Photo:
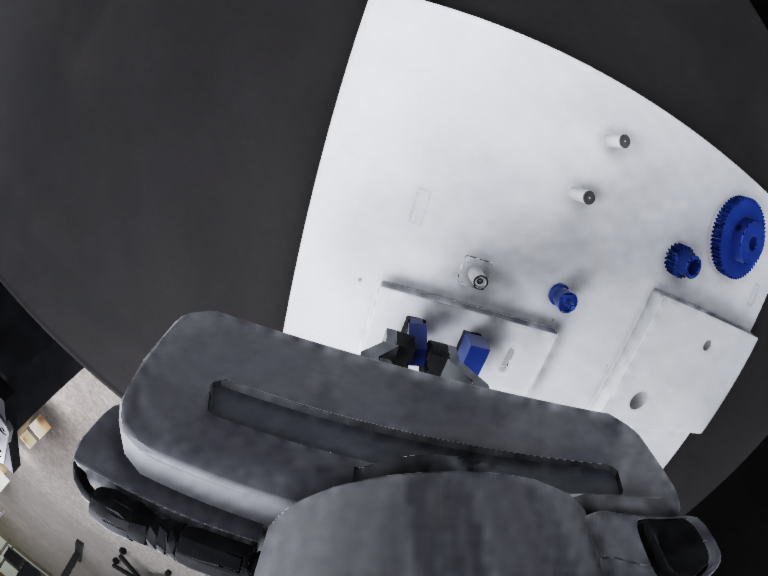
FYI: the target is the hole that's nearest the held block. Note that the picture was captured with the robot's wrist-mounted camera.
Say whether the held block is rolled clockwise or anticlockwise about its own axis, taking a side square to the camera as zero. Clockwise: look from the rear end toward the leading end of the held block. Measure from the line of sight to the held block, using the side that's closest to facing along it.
clockwise
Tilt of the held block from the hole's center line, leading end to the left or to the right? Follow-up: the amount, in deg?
right, 1°
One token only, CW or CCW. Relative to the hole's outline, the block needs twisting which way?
CW
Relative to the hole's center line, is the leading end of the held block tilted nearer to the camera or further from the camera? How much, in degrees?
0°
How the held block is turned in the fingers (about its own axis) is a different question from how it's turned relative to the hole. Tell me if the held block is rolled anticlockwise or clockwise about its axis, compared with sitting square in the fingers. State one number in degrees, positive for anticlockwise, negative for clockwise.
+13
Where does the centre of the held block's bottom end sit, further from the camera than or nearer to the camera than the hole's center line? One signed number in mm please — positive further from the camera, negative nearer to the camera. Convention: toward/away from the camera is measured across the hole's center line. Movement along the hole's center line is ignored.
-4.7
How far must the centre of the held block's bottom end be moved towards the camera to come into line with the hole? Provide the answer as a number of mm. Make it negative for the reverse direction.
-4.7
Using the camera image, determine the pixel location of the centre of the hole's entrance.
x=410, y=335
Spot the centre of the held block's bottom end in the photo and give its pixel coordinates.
x=414, y=333
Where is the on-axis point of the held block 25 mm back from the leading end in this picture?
x=416, y=355
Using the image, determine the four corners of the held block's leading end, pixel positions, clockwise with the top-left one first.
x=410, y=317, x=422, y=318, x=418, y=347, x=407, y=346
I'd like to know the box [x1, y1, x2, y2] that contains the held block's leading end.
[407, 317, 422, 347]
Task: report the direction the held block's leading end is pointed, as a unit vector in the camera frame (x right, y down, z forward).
[0.03, -0.35, 0.94]
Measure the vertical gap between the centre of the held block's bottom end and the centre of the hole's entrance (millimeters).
6.7 mm
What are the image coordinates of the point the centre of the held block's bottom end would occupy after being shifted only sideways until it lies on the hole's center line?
x=411, y=340
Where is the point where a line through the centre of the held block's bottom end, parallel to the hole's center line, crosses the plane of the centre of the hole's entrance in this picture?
x=414, y=327
